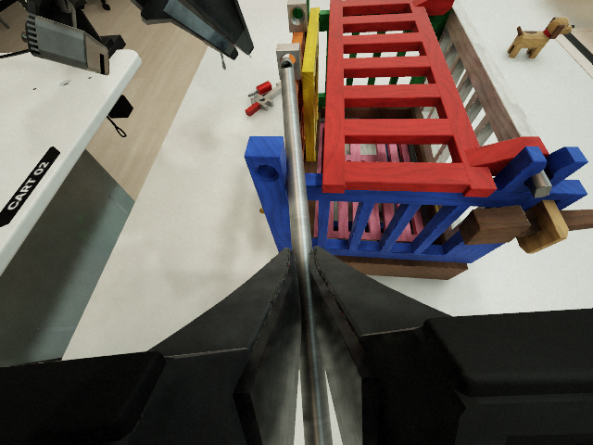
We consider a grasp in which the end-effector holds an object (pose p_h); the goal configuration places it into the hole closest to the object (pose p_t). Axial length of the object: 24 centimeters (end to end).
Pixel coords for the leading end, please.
(286, 60)

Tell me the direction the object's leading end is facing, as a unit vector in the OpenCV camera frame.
[-0.07, -0.91, 0.42]

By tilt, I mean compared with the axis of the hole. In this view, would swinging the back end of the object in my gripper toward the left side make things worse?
No

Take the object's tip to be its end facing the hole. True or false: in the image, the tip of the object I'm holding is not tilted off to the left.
False

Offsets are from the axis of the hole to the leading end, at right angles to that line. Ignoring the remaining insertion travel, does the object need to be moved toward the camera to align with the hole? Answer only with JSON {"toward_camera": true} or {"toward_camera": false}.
{"toward_camera": false}

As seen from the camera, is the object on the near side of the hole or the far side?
near

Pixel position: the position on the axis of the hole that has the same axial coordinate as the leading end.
(287, 66)

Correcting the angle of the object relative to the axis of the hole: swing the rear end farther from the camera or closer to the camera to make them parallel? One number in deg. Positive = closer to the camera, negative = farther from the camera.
2

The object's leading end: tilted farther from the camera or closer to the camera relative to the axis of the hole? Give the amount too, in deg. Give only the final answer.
Closer, 2 degrees

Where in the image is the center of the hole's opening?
(288, 62)

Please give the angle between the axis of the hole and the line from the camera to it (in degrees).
28 degrees

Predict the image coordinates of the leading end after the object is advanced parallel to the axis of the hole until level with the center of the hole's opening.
(286, 56)

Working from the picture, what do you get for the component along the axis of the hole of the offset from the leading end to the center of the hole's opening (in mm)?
4 mm

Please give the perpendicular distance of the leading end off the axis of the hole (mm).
3 mm
